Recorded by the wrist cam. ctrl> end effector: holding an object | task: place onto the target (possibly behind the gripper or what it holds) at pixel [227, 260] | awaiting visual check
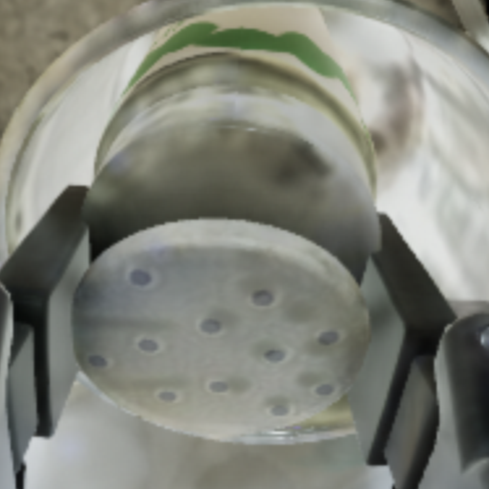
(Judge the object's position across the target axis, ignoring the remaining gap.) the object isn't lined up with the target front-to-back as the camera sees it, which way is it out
back, away from the camera
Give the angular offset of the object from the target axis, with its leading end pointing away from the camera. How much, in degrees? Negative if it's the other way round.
-3
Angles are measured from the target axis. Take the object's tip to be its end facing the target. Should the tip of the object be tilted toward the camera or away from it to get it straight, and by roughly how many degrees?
Away from the camera, 3°
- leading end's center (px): (219, 330)
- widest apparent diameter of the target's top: 305 px
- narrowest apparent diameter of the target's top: 240 px
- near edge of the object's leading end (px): (231, 214)
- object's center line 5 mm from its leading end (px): (217, 358)
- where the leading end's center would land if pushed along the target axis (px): (222, 304)
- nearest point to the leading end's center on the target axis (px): (225, 285)
